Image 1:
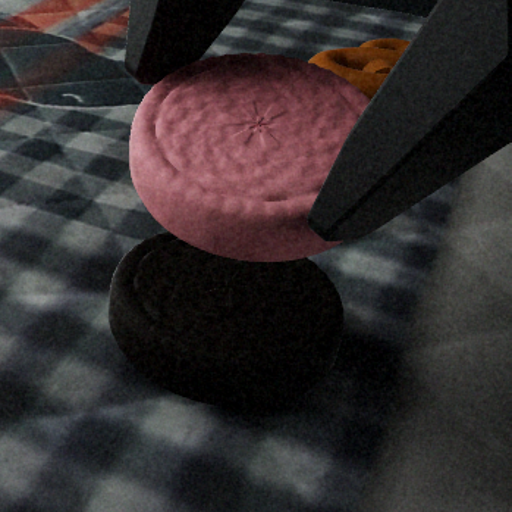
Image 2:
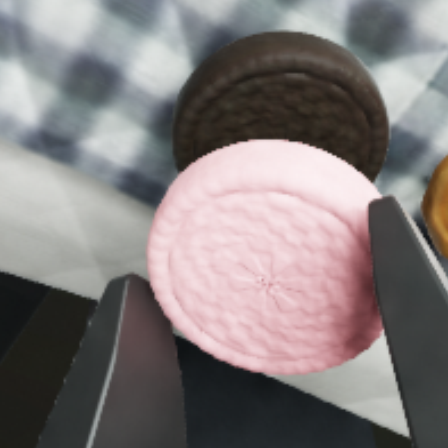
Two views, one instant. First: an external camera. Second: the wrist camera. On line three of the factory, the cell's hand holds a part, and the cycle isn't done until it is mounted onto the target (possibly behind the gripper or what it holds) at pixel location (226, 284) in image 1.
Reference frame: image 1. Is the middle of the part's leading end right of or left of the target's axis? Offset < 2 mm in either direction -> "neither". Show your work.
Leading end at (252, 171), target at (226, 284)
Gap along the axis ≈ 25.3 mm
Pushed straight on, it lands at (230, 294)
Its miss has a component of 5.7 px right
Scale that way ≈ 5.72 px/mm
Offset = 5.7 / 5.72 = 1.0 mm
=> neither
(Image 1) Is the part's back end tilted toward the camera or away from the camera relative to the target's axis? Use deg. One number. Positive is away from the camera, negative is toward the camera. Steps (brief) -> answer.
If it were straight, the part would be seen about 62° from end-on
It's seen about 46° from end-on
Its back end leans 62 - 46 = 16° toward the camera, so its leading end points away from the camera
=> -16
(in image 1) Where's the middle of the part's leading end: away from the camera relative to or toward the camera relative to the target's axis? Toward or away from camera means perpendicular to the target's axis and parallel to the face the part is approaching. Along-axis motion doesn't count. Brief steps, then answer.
Image 1: leading end at (252, 171), target at (226, 284)
Image 2: leading end at (278, 244), target at (282, 153)
Let g be the gap along the axis, d the offset away from image 1's camera, and s the offset to the right in image 1
s ≈ 1.0 mm
In image 1 it looks 18.8 mm out along the axis: 0.81 g + 0.59 d = 18.8
In image 2 it looks -3.0 mm across the axis (right is positive): 0.87 d - 0.49 s = -3.0
Solving: g = 25.3 mm, d = -2.9 mm
=> Toward
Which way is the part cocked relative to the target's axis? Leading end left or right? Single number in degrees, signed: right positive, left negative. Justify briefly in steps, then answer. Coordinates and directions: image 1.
Leading end at (252, 171)
10 mm back along its center line: (258, 124)
If it were straight, that would be at (261, 115)
The difference has a component of 1.4 px left
At about 6.62 px/mm, that's 1.4 / 6.62 = 0.2 mm
Its back end leans asin(0.2 / 10) = 1° that way, so its leading end points right
=> 1
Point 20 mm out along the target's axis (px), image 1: (242, 189)
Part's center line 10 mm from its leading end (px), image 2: (268, 283)
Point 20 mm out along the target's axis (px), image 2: (293, 223)
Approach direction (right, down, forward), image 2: [-0.06, -0.60, 0.80]
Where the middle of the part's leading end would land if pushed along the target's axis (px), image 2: (266, 153)
